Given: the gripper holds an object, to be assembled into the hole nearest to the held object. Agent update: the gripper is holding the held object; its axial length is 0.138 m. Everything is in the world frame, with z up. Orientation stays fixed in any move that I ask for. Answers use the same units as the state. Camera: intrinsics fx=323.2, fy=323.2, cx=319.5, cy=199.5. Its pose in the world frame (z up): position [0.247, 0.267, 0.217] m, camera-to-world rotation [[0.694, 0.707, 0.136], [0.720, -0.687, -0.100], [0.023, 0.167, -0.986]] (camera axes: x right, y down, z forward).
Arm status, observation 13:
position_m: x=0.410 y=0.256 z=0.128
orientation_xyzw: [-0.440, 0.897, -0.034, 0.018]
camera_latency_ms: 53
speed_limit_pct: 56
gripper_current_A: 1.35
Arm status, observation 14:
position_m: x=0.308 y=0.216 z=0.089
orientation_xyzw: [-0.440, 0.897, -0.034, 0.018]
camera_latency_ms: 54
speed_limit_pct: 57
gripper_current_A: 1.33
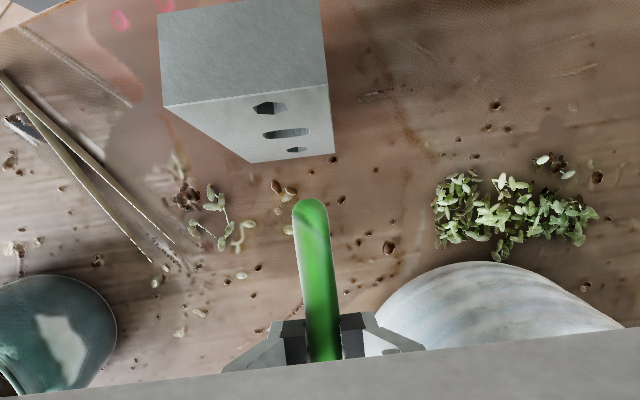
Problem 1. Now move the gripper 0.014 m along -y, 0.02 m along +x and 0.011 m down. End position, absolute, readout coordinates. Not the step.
x=0.328 y=0.202 z=0.078
